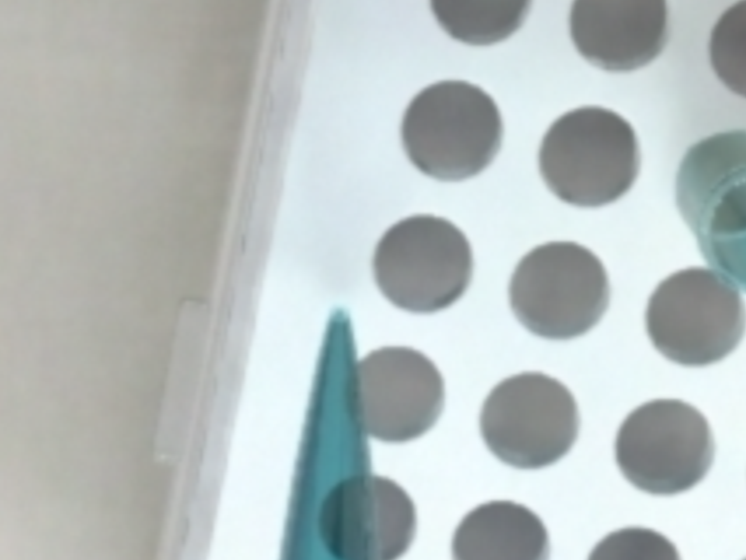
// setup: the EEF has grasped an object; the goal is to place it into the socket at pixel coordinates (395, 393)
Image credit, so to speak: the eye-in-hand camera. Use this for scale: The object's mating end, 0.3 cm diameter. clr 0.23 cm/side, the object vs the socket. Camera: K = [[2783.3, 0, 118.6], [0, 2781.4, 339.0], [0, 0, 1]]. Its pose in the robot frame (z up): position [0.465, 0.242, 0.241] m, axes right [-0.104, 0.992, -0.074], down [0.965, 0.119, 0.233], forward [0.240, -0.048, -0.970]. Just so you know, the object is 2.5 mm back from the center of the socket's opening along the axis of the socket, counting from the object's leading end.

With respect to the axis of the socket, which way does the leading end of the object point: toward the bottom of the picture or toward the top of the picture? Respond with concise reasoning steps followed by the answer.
Leading end at [339, 313]
30 mm back along its center line: [331, 507]
If it were straight, that would be at [340, 415]
The difference has a component of 94.3 px toward the bottom of the picture
At about 14.57 px/mm, that's 94.3 / 14.57 = 6.5 mm
Its tail end leans asin(6.5 / 30) = 13° that way, so its leading end points toward the top of the picture
Final answer: up
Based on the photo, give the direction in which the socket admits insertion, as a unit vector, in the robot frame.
[0.00, 0.00, -1.00]
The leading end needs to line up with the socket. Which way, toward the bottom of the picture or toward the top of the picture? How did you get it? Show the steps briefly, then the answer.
Leading end at [339, 313], socket at [395, 393]
Gap along the axis ≈ 2.5 mm
Pushed straight in, it lands at [339, 306]
Its miss has a component of 86.9 px toward the top of the picture
Scale that way ≈ 12.59 px/mm
Offset = 86.9 / 12.59 = 6.9 mm
Final answer: down
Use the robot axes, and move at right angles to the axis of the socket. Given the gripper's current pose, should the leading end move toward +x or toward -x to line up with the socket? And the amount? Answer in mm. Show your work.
Move to the right ≈ 4.4 mm, along [-0.10, 0.99, 0.00]
Move toward the bottom of the picture ≈ 6.9 mm, along [0.99, 0.10, 0.00]
x: 4.4 × -0.1 + 6.9 × 0.99 = 6.4 mm
Final answer: 6.4 mm +x
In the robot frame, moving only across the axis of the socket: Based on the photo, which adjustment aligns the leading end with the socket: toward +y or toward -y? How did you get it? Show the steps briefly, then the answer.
Move to the right ≈ 4.4 mm, along [-0.10, 0.99, 0.00]
Move toward the bottom of the picture ≈ 6.9 mm, along [0.99, 0.10, 0.00]
y: 4.4 × 0.99 + 6.9 × 0.1 = 5.0 mm
Final answer: +y
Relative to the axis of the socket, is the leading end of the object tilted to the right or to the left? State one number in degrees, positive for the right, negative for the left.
1
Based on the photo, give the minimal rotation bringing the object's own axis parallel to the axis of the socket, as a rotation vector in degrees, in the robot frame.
[0, -12, 0]
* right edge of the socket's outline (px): [444, 394]
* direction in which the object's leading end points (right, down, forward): [0.09, -0.44, 0.90]
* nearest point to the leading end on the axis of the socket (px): [396, 402]
